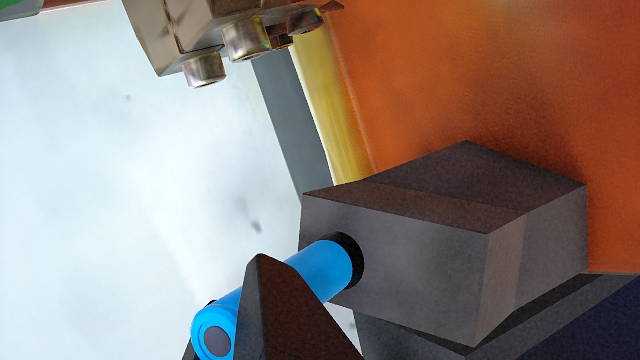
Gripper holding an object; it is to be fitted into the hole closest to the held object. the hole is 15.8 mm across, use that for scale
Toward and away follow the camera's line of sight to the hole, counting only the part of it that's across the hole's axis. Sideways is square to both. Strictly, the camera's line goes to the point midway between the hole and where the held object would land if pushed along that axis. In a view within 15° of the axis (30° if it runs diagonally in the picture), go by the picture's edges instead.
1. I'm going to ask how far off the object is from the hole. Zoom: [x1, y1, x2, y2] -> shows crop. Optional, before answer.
[290, 200, 400, 310]
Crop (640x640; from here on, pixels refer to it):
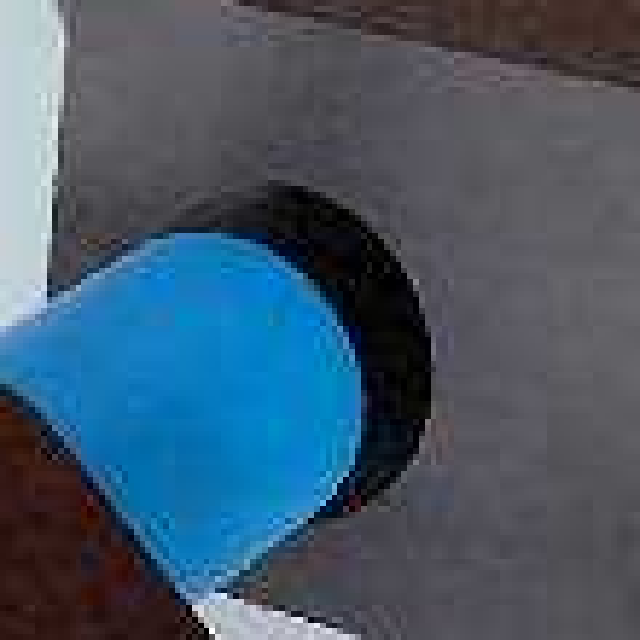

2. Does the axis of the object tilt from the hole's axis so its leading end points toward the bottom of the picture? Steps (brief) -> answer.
Leading end at (228, 378)
10 mm back along its center line: (124, 449)
If it were straight, that would be at (106, 428)
The difference has a component of 26.1 px toward the bottom of the picture
At about 23.51 px/mm, that's 26.1 / 23.51 = 1.1 mm
Its tail end leans asin(1.1 / 10) = 6° that way, so its leading end points toward the top of the picture
=> No

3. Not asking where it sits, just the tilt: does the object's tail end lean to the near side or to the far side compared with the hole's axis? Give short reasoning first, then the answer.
If it were straight, the object would be seen about 35° from end-on
It's seen about 33° from end-on
Its tail end leans 35 - 33 = 2° to the near side, so its leading end points to the far side
=> Near side

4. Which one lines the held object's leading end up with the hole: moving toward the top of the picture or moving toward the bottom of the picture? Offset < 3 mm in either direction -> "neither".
neither

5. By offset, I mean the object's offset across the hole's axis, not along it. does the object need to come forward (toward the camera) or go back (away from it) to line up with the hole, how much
forward, 0.8 mm
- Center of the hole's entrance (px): (280, 352)
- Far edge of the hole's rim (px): (149, 406)
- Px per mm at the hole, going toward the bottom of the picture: 22.0
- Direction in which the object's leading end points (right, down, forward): [0.46, -0.20, 0.87]
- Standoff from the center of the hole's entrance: 3.6 mm
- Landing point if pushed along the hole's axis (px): (269, 361)
